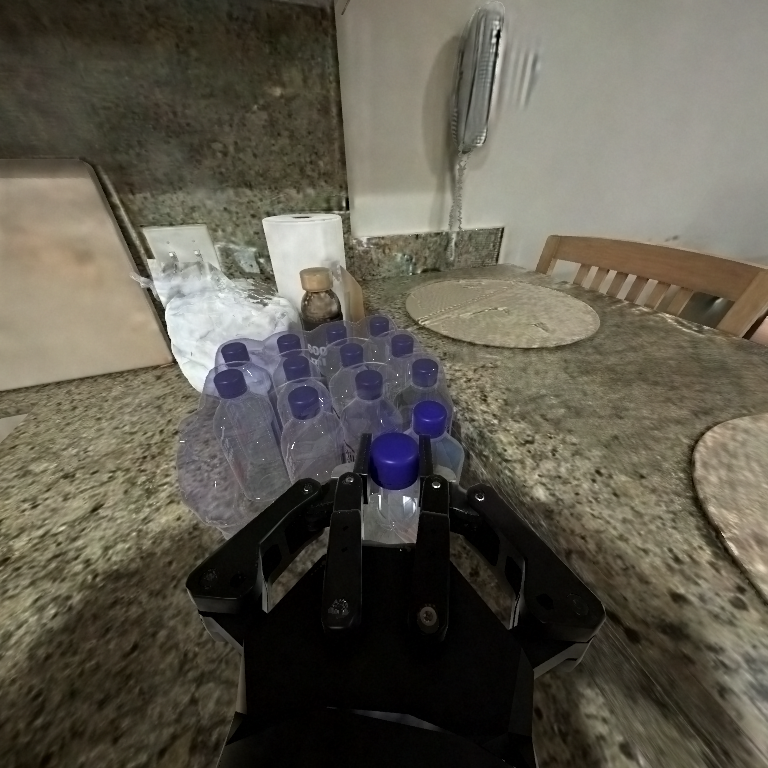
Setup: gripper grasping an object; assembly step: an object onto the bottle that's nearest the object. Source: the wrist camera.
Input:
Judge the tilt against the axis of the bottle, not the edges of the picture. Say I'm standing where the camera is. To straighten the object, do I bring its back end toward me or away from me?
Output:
Toward
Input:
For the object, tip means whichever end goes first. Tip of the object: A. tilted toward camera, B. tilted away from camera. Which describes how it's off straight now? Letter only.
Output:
A
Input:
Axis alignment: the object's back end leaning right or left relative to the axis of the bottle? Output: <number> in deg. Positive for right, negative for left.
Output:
0
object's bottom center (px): [394, 471]
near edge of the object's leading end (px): [393, 490]
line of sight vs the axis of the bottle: 34°
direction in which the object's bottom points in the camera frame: [0.00, 0.89, 0.45]
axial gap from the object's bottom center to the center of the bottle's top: 17.9 mm
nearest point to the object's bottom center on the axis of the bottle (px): [397, 472]
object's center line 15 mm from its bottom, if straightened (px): [394, 455]
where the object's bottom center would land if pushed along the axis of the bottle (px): [394, 489]
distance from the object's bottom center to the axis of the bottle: 1.8 mm
